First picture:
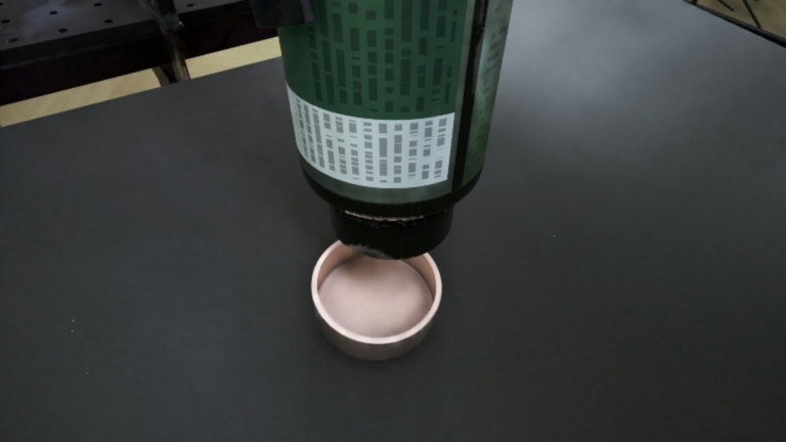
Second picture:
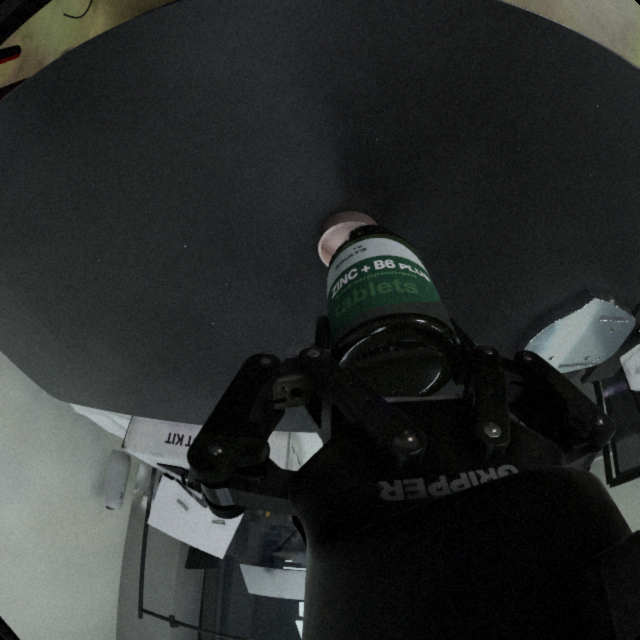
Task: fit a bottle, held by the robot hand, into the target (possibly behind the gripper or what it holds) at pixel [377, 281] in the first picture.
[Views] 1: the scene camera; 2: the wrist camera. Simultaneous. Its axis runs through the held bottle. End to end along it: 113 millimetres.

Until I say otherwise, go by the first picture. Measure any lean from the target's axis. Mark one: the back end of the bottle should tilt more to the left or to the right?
right

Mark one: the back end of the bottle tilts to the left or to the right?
left

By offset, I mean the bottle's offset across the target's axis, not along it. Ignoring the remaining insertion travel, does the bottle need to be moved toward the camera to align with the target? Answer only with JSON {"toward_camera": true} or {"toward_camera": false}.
{"toward_camera": true}

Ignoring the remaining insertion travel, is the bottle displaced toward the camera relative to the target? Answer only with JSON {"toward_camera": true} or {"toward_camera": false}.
{"toward_camera": false}

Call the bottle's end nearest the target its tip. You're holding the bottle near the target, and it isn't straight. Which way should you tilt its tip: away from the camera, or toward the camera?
away

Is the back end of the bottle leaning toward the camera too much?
No

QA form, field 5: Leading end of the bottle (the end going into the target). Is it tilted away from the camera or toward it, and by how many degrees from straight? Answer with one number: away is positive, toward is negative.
-8°

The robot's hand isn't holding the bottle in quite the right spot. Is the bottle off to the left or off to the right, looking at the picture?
It's off to the right.
